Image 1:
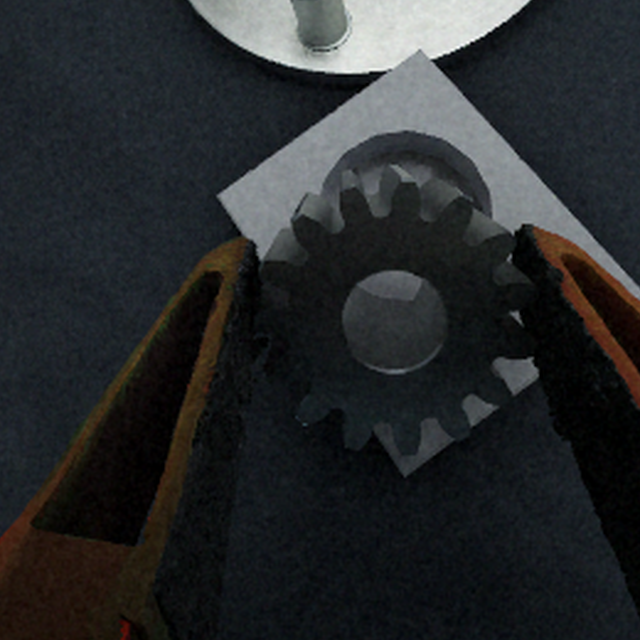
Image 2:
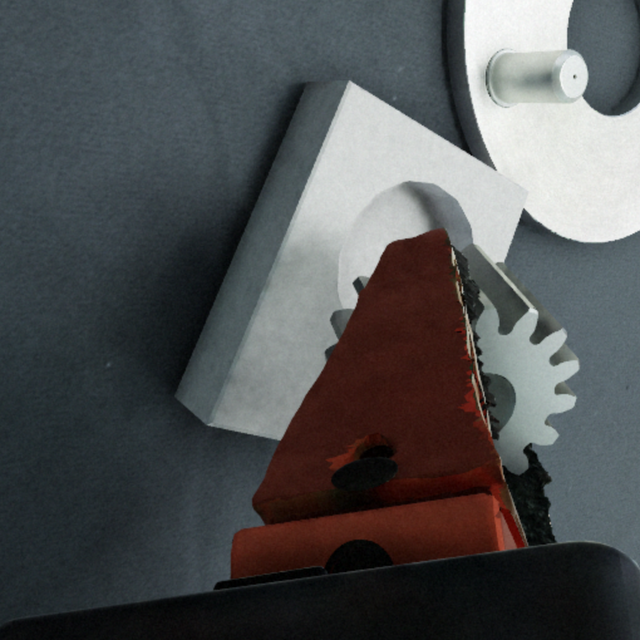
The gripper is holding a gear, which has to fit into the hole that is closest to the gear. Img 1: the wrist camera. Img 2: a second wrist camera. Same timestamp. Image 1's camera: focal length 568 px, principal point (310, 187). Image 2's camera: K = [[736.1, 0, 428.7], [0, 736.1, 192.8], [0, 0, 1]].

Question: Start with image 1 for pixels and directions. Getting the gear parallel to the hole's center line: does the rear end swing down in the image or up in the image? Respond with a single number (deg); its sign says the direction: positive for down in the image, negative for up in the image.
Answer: -23
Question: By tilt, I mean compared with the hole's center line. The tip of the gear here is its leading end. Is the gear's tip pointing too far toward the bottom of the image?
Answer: No
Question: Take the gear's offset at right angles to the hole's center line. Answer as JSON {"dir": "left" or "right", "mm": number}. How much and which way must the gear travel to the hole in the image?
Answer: {"dir": "right", "mm": 4.4}
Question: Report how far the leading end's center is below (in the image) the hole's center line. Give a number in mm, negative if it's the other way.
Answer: 19.4
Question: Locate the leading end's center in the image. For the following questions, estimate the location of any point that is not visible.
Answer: (381, 275)
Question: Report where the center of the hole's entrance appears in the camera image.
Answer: (402, 212)
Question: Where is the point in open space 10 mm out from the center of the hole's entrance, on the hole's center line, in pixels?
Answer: (402, 202)
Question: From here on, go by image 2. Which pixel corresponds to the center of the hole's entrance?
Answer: (410, 266)
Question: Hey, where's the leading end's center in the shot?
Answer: (425, 331)
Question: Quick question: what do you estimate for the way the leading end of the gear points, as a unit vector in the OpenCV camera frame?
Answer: [-0.35, -0.39, 0.85]
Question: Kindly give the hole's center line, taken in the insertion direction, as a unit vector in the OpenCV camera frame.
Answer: [-0.63, -0.10, 0.77]
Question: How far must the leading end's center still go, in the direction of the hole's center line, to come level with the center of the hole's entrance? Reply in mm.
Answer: 30.1 mm
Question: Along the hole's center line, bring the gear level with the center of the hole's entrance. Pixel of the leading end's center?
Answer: (346, 299)
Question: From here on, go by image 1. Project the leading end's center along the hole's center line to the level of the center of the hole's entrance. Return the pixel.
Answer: (387, 291)
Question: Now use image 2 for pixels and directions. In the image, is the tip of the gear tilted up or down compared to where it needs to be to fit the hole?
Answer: up
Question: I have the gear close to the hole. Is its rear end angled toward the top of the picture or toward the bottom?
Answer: Bottom
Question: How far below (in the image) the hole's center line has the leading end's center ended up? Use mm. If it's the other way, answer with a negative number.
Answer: 12.7
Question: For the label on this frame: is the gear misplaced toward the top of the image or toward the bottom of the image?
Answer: Bottom
